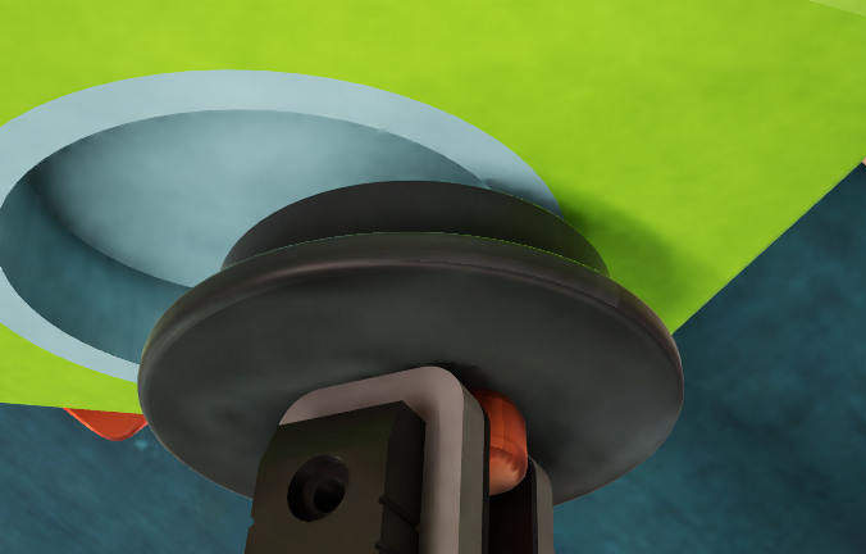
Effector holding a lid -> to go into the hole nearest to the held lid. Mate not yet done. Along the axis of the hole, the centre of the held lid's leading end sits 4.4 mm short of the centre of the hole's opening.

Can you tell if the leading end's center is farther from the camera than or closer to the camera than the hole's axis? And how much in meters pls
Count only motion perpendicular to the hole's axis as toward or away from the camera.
Farther, 0.0005 m

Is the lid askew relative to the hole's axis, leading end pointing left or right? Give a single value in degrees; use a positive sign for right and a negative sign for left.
3

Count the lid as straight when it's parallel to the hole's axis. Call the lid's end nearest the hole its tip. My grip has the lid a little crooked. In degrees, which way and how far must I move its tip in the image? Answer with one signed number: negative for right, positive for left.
3°

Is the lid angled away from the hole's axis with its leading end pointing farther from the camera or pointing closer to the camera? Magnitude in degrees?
Farther, 5°

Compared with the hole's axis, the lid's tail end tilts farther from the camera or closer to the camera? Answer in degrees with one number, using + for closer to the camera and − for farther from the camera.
5

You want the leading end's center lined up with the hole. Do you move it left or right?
Left

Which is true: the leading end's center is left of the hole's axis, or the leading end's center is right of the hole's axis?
Right
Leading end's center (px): (417, 308)
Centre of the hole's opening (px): (272, 276)
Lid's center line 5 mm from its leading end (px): (416, 342)
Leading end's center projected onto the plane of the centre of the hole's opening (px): (416, 278)
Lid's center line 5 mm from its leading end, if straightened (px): (418, 344)
